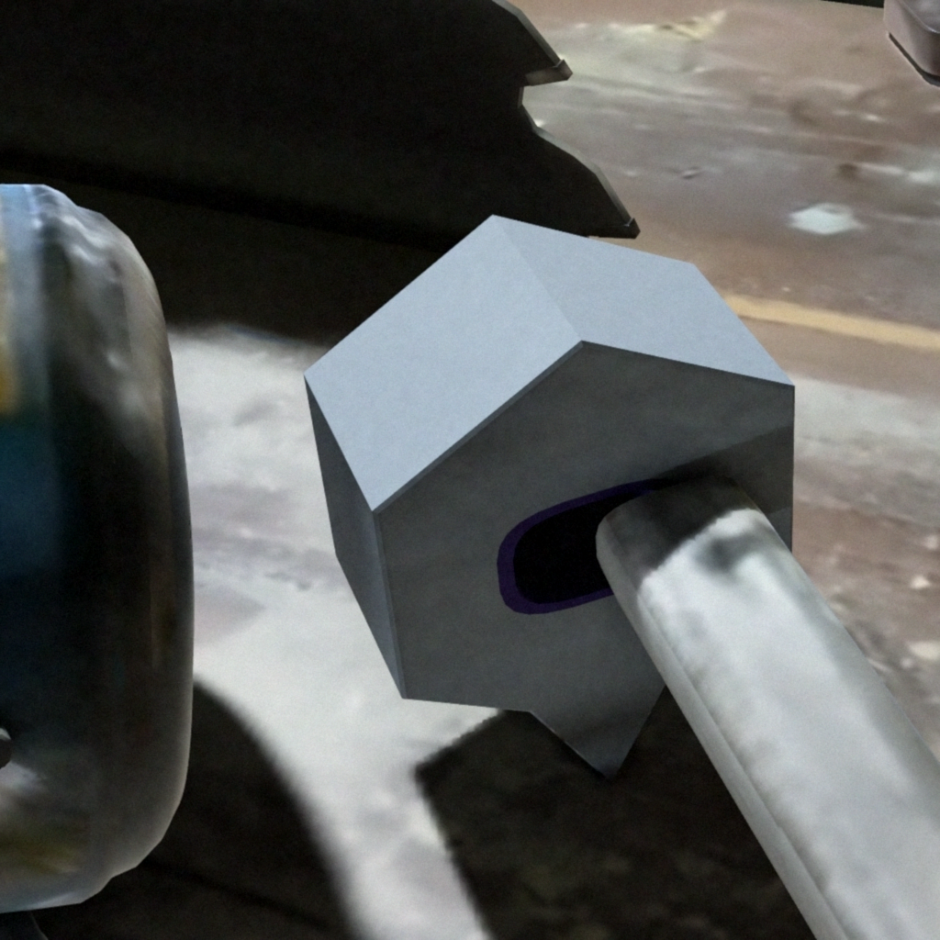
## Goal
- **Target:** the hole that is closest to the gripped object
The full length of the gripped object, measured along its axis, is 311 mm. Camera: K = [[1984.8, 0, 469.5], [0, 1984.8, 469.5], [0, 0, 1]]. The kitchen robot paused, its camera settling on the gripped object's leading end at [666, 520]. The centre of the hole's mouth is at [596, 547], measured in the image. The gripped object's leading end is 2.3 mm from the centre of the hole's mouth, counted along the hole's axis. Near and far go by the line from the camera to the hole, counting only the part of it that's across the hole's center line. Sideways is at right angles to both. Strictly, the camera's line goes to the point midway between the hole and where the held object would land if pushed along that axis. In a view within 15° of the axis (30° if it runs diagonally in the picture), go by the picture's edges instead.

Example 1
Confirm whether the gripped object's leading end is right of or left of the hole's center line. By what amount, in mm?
11.7 mm right
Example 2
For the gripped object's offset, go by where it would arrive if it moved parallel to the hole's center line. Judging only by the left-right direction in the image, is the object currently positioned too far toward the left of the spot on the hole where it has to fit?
No
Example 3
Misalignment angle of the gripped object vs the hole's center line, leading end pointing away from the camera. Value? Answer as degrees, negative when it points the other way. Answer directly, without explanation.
-3.8
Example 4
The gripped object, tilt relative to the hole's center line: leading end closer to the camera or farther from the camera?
closer
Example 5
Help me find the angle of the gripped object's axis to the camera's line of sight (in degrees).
49.7
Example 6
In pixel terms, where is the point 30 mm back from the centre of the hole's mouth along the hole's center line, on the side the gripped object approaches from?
[672, 668]
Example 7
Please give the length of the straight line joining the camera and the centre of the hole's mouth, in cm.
32.0 cm
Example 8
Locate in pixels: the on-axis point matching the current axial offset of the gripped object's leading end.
[602, 556]
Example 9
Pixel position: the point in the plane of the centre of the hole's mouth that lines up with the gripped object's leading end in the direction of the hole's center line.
[660, 512]
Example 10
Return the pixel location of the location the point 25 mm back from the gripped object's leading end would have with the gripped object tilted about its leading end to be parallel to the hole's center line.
[733, 619]
